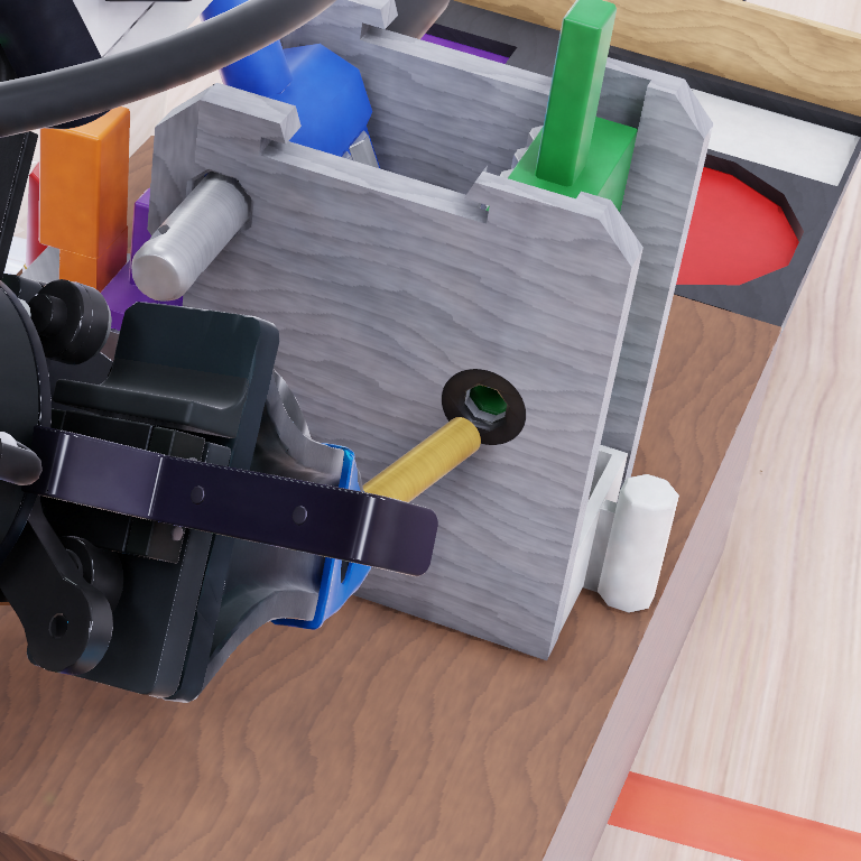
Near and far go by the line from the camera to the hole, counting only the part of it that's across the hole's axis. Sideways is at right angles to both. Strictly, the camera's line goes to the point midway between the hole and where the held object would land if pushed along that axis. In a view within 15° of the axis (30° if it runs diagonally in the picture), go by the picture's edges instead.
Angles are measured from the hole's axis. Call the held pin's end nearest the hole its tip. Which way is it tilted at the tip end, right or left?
right
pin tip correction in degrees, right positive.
-14.4
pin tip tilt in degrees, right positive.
14.4
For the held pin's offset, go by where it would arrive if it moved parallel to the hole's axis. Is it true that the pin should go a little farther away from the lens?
No
